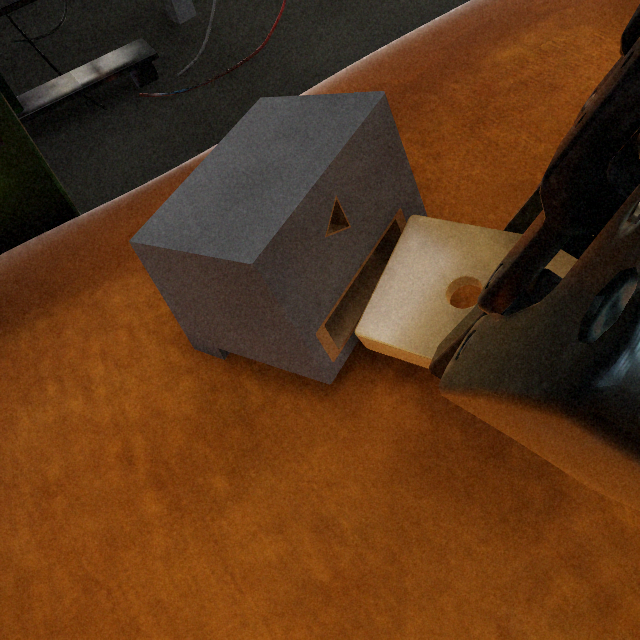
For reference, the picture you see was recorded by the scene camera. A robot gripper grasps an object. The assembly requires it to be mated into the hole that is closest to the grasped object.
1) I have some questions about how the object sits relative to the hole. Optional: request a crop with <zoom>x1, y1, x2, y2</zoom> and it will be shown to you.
<zoom>260, 190, 520, 450</zoom>
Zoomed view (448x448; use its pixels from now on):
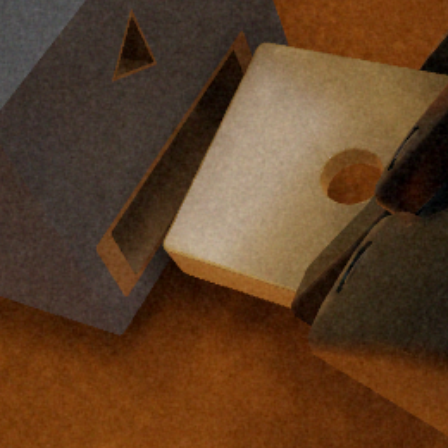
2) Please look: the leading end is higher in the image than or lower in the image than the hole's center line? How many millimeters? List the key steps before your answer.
Leading end at (219, 155), hole at (186, 159)
Gap along the axis ≈ 3.6 mm
Pushed straight in, it lands at (201, 151)
Its miss has a component of 9.8 px up in the image
Scale that way ≈ 6.02 px/mm
Offset = 9.8 / 6.02 = 1.6 mm
=> higher, 1.6 mm
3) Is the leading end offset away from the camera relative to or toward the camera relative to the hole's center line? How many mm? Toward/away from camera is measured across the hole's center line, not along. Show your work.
Leading end at (219, 155), hole at (186, 159)
Gap along the axis ≈ 3.6 mm
Pushed straight in, it lands at (201, 151)
Its miss has a component of 13.7 px away from the camera
Scale that way ≈ 3.31 px/mm
Offset = 13.7 / 3.31 = 4.1 mm
=> away, 4.1 mm
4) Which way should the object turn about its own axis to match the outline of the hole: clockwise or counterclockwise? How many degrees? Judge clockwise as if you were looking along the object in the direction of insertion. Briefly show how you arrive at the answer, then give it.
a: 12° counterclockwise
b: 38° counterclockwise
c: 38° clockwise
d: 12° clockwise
Across its leading end, its midline runs from (169, 260) to (267, 55)
Matched to the hole, that would run from (161, 246) to (272, 71)
So it's rolled about 12° counterclockwise
=> d
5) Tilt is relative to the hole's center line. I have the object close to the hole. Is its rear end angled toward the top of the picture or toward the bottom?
Bottom
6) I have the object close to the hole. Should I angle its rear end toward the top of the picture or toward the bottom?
Top
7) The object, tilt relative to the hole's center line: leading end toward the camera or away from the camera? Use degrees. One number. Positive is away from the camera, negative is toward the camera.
-5
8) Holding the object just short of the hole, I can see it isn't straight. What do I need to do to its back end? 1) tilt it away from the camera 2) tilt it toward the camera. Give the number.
2
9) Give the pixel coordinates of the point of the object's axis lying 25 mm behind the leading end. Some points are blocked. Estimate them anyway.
(361, 191)
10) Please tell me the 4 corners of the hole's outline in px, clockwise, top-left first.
(233, 49), (251, 95), (136, 275), (110, 233)
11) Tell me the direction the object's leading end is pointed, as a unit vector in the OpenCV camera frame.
[-0.81, -0.26, 0.53]
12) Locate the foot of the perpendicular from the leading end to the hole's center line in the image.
(204, 162)
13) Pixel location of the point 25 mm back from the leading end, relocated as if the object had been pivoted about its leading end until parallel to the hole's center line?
(358, 179)
